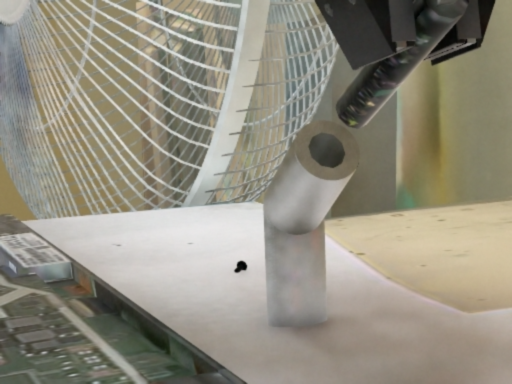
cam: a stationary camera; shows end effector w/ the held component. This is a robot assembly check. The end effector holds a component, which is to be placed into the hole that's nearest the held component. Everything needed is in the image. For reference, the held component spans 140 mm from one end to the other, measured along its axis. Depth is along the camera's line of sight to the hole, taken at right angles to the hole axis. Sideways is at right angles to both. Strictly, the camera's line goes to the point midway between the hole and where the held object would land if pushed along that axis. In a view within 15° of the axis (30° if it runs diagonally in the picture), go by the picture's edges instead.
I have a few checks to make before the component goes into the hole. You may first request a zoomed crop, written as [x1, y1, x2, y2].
[210, 30, 390, 210]
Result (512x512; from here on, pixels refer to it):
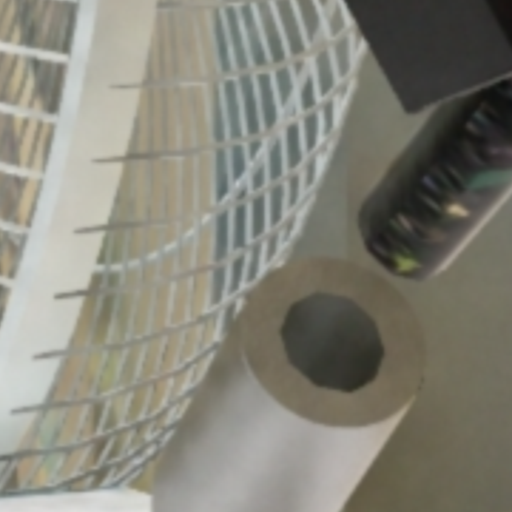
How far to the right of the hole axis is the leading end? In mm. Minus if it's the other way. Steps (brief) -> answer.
Leading end at x=404, y=232, hole at x=334, y=341
Gap along the axis ≈ 22.9 mm
Pushed straight in, it lands at x=339, y=339
Its miss has a component of 3.5 px right
Scale that way ≈ 9.62 px/mm
Offset = 3.5 / 9.62 = 0.4 mm
Final answer: 0.4
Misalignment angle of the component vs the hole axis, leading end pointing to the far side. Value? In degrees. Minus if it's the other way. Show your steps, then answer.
Leading end at x=404, y=232
20 mm back along its center line: x=471, y=151
If it were straight, that would be at x=467, y=128
The difference has a component of 16.3 px to the near side
At about 8.71 px/mm, that's 16.3 / 8.71 = 1.9 mm
Its rear end leans asin(1.9 / 20) = 5° that way, so its leading end points to the far side
Final answer: 5
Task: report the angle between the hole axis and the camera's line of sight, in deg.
32°
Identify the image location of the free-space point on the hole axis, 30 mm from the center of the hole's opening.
x=420, y=199
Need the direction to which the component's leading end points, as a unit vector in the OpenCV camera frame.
[-0.24, 0.32, 0.92]
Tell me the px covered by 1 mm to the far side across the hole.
8.1
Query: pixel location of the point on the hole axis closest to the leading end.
x=398, y=234
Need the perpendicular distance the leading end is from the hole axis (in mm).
0.7 mm
